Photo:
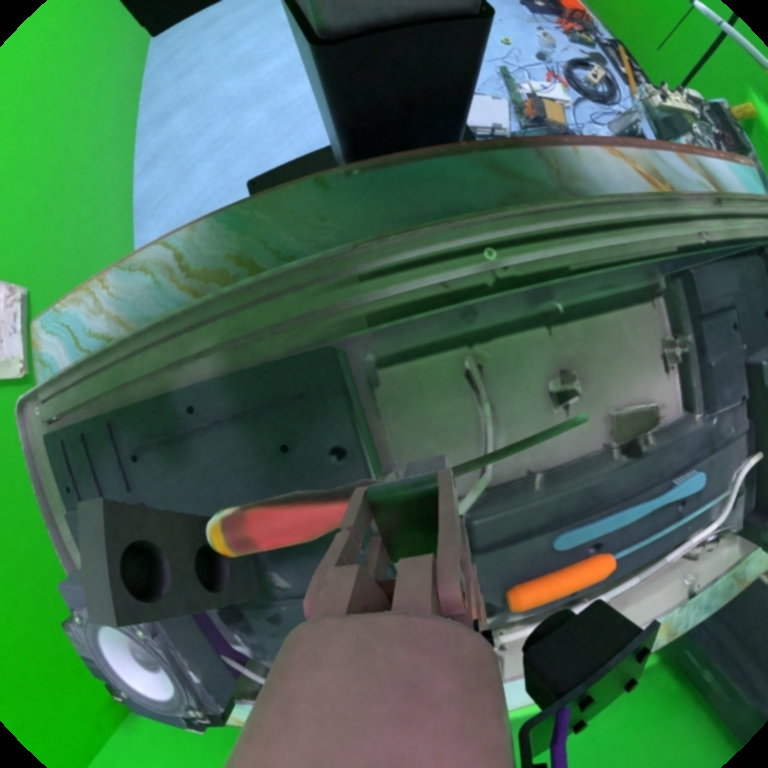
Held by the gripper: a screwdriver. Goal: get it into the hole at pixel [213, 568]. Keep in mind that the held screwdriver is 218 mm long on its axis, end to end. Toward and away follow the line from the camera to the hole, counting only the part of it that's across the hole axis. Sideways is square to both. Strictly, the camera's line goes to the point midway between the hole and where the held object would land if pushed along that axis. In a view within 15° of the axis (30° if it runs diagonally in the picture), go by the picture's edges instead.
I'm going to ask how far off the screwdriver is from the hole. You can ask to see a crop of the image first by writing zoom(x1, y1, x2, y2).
zoom(120, 430, 350, 660)
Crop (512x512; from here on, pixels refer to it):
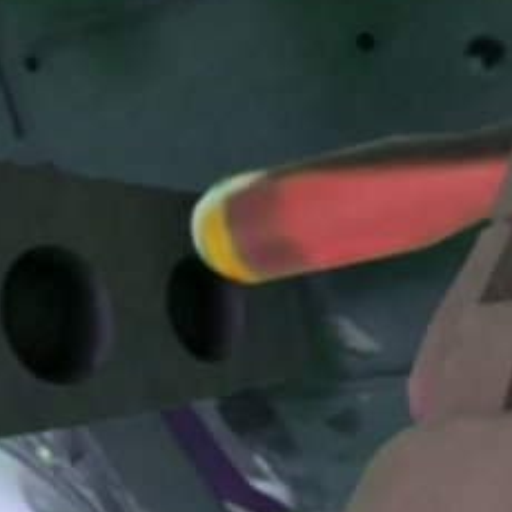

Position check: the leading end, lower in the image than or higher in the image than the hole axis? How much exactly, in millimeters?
Higher, 18.7 mm

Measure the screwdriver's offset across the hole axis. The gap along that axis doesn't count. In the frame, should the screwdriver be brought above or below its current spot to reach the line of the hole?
Below
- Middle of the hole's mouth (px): [207, 307]
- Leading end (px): [217, 234]
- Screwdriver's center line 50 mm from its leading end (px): [387, 201]
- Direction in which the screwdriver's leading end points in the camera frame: [-0.95, 0.30, 0.05]
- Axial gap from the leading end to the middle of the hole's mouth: 9.4 mm
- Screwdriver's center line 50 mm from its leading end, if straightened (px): [387, 204]
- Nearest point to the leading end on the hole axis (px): [235, 304]
